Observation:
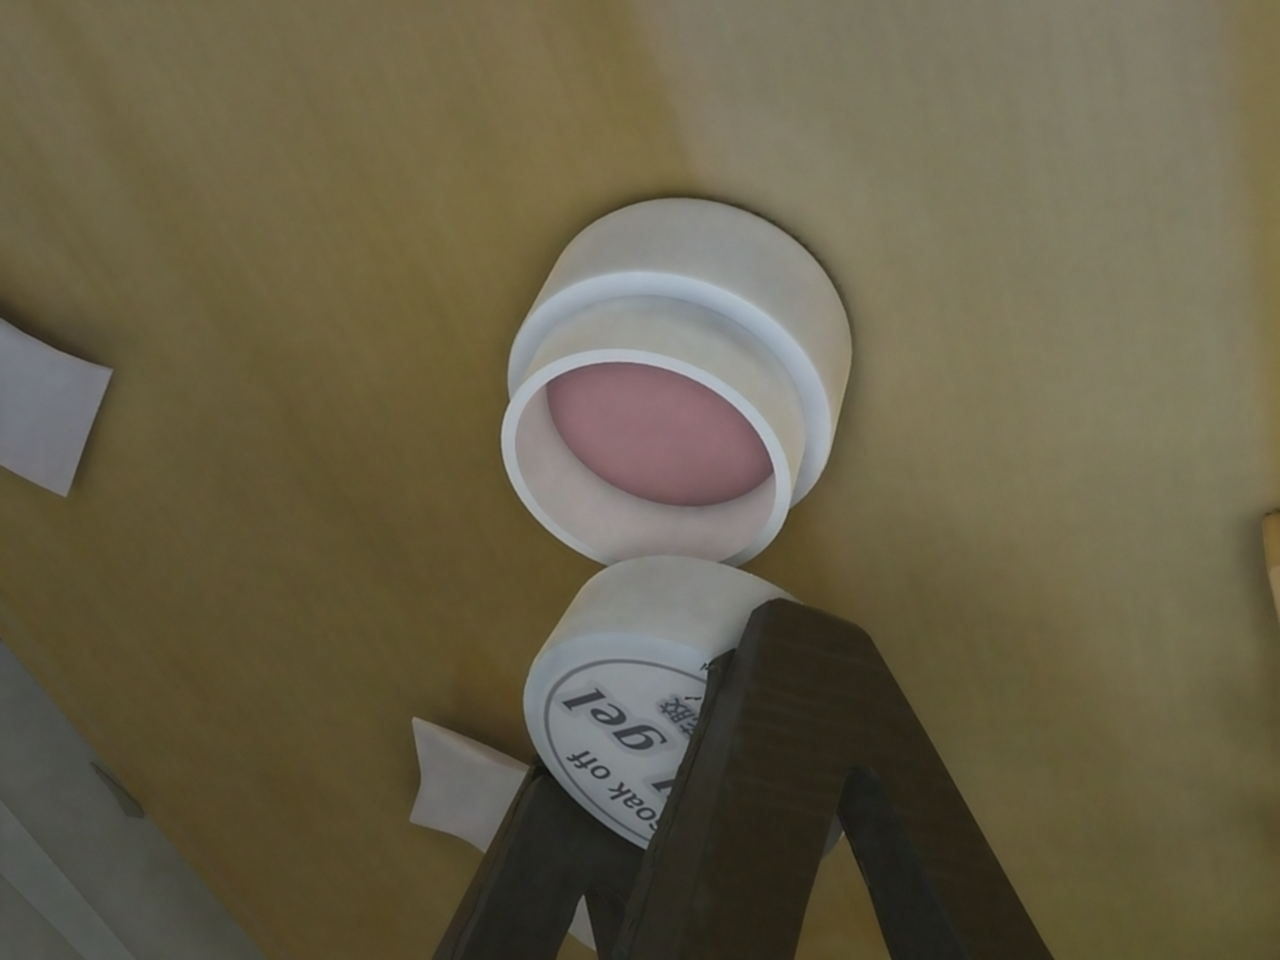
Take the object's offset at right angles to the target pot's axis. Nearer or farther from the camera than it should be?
farther
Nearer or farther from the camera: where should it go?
nearer
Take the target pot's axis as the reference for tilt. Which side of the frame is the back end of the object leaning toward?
Left
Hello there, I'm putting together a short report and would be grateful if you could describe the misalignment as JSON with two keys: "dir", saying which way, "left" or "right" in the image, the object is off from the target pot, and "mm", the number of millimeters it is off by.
{"dir": "right", "mm": 13.6}
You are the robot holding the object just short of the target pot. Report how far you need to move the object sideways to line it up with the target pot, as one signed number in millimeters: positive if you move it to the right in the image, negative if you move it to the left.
-13.6 mm
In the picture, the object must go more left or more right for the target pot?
More left
